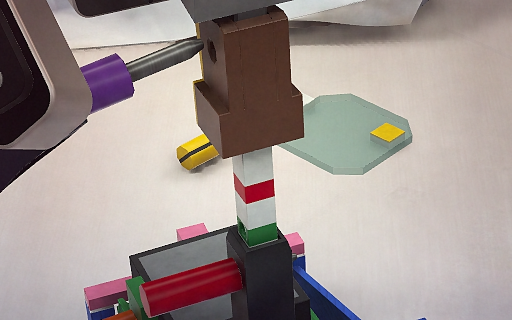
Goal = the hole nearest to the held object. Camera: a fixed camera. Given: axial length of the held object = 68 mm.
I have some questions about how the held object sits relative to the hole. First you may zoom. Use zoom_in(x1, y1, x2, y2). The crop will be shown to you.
zoom_in(120, 0, 230, 110)
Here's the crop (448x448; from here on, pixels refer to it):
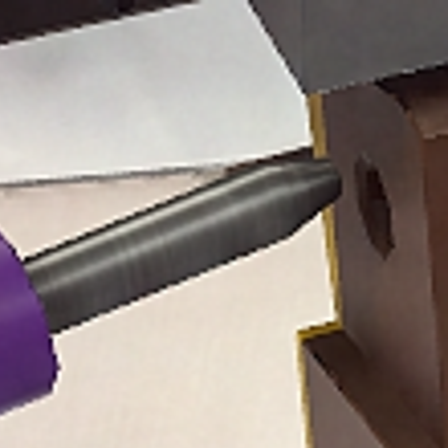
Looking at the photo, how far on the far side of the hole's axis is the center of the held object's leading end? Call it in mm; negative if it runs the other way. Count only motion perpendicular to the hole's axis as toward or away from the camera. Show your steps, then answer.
Leading end at [334, 175], hole at [374, 205]
Gap along the axis ≈ 2.6 mm
Pushed straight in, it lands at [363, 168]
Its miss has a component of 2.4 px away from the camera
Scale that way ≈ 3.21 px/mm
Offset = 2.4 / 3.21 = 0.7 mm
So: 0.7
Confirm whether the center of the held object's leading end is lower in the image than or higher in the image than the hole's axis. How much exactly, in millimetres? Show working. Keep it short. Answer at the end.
Leading end at [334, 175], hole at [374, 205]
Gap along the axis ≈ 2.6 mm
Pushed straight in, it lands at [363, 168]
Its miss has a component of 38.5 px up in the image
Scale that way ≈ 11.65 px/mm
Offset = 38.5 / 11.65 = 3.3 mm
So: higher, 3.3 mm
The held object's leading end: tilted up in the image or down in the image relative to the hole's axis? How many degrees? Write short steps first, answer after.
Leading end at [334, 175]
30 mm back along its center line: [19, 304]
If it were straight, that would be at [2, 256]
The difference has a component of 50.9 px down in the image
At about 11.9 px/mm, that's 50.9 / 11.9 = 4.3 mm
Its back end leans asin(4.3 / 30) = 8° that way, so its leading end points up in the image
So: up, 8°
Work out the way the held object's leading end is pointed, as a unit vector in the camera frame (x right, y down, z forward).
[0.87, -0.39, 0.29]
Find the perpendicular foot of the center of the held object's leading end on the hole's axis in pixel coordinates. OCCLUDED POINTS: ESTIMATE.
[345, 212]
